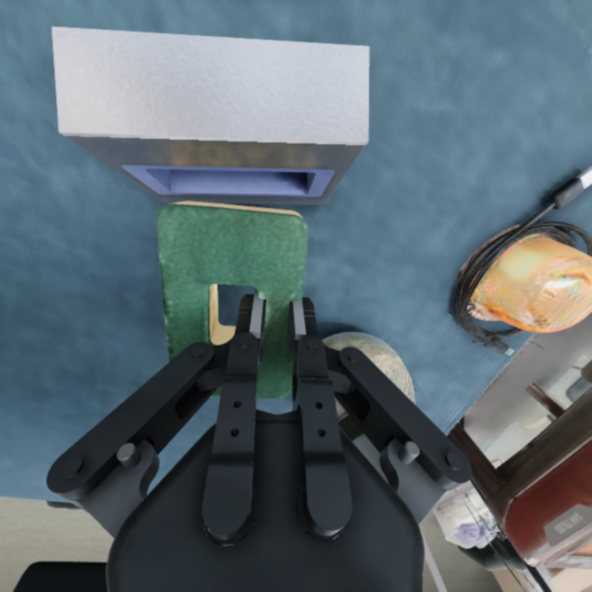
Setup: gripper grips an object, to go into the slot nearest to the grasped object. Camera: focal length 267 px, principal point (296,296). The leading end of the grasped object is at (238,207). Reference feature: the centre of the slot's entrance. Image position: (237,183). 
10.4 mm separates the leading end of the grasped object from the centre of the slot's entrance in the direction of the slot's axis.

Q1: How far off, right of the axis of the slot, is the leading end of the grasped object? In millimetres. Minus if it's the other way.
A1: 0.4
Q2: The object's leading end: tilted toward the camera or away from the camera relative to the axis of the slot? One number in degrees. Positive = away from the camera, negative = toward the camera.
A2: -18
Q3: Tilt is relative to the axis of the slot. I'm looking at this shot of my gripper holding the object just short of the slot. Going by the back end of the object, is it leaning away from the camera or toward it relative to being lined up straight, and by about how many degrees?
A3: Away from the camera, 18°
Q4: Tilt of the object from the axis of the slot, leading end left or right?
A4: right
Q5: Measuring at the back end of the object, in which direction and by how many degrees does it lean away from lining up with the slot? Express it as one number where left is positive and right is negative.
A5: +2°
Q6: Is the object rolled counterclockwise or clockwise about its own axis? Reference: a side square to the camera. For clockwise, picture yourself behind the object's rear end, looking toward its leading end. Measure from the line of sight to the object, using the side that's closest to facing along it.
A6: counterclockwise
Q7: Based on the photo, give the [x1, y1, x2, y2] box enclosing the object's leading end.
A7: [159, 199, 305, 215]
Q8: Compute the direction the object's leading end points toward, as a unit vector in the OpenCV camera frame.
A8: [0.10, -0.93, -0.37]
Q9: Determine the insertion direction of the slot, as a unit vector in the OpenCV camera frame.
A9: [-0.01, -1.00, -0.07]
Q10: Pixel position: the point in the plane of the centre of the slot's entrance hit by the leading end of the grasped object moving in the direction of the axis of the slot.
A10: (238,186)
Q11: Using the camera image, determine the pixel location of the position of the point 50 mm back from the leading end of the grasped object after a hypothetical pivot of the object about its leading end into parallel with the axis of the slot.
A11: (240,305)
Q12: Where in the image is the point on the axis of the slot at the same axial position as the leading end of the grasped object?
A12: (237,205)
